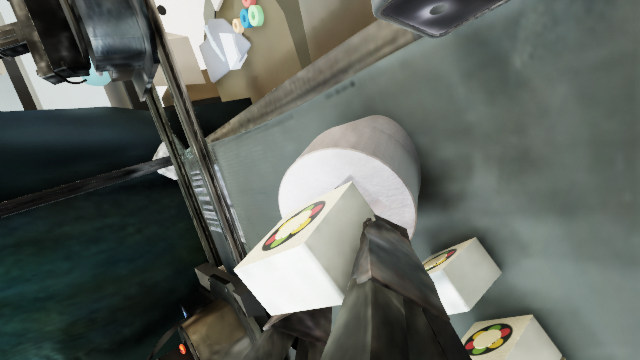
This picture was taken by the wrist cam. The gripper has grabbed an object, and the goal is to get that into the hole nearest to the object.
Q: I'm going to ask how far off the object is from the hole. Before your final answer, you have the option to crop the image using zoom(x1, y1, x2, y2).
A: zoom(190, 50, 470, 330)
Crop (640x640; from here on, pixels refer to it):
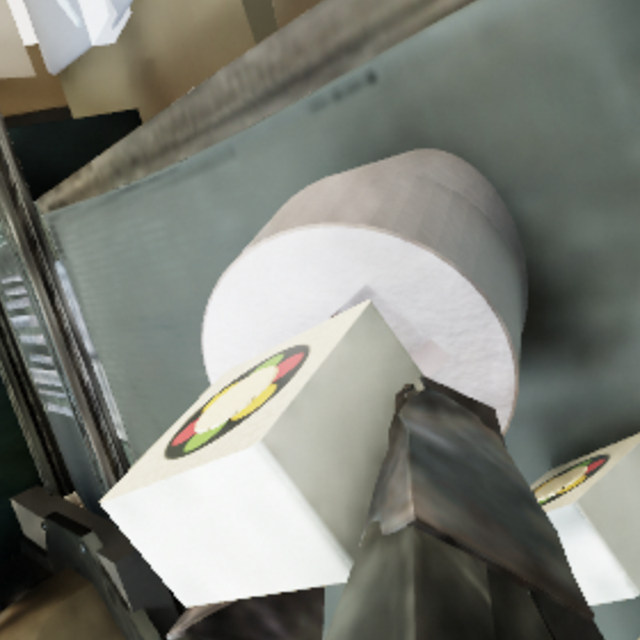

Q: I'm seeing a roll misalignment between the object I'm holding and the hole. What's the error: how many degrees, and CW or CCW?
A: 13° CW

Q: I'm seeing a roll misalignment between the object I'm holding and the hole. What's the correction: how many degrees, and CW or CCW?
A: 13° CCW

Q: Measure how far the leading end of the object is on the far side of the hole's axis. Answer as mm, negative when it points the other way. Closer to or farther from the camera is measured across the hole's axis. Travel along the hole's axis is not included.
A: -20.5

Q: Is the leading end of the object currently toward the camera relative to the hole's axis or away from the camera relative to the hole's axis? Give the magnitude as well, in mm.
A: Toward, 20.5 mm
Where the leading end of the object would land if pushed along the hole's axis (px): [366, 298]

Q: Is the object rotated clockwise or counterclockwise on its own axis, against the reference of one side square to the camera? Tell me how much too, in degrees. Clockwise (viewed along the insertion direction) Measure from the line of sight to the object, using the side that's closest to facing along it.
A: Clockwise, 23°
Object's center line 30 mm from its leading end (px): [239, 502]

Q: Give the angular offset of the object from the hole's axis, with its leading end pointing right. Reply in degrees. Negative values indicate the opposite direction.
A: 9

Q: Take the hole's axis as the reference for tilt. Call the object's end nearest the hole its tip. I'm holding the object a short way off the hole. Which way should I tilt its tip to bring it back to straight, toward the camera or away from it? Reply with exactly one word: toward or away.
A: away

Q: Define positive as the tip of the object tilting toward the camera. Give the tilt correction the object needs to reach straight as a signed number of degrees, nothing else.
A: -6
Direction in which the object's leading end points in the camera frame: [0.46, -0.47, 0.75]
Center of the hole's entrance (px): [349, 374]
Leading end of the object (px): [327, 385]

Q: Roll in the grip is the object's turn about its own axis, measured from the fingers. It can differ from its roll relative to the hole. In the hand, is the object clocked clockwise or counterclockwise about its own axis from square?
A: Clockwise
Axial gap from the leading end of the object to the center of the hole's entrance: 33.4 mm
